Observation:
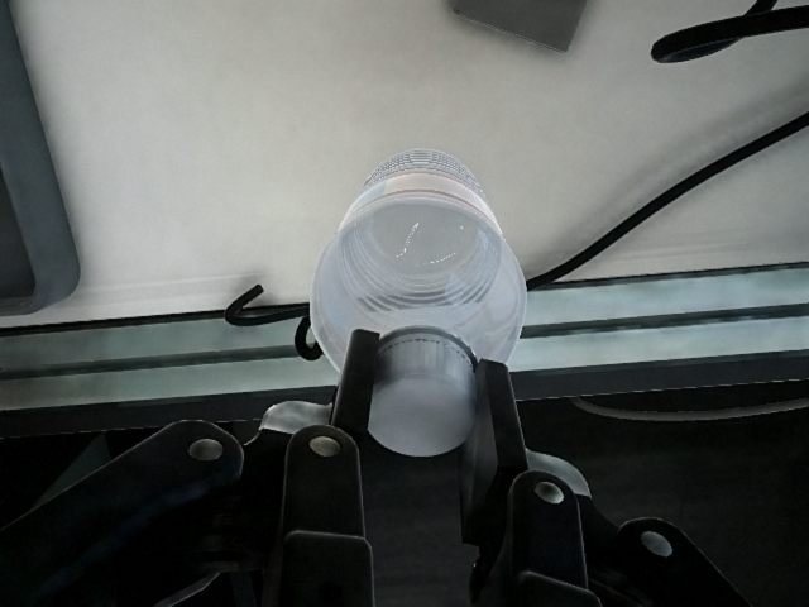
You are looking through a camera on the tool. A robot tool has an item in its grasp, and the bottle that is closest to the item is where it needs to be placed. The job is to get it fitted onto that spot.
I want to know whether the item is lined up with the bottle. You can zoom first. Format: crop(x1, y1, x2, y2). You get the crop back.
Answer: crop(320, 260, 520, 460)
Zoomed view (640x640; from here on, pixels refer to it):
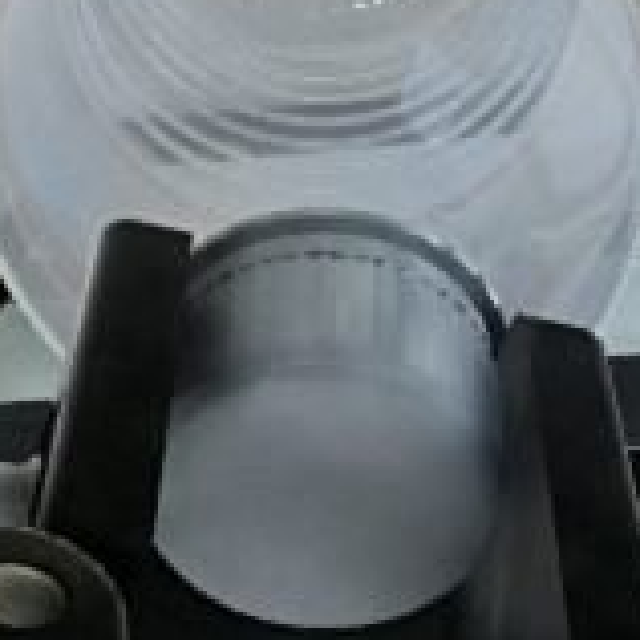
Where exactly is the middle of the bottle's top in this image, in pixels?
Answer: [307, 286]
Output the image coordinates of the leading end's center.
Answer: [326, 351]
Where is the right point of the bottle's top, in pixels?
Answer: [455, 290]
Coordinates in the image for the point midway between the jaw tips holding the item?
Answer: [322, 382]
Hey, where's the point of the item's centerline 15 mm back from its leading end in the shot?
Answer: [320, 491]
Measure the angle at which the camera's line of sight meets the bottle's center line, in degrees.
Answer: 23.4 degrees
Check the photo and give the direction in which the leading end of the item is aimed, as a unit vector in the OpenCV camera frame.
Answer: [0.05, -0.56, 0.83]
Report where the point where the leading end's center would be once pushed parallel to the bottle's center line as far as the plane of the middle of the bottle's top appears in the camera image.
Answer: [327, 287]
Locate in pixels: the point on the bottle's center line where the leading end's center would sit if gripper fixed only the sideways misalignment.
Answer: [305, 350]
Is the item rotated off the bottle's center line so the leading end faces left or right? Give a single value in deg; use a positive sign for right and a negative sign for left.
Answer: 0.8
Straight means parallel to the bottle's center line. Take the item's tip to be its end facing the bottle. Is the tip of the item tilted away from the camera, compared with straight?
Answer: No
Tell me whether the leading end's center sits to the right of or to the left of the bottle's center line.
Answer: Right
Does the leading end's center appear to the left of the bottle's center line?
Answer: No
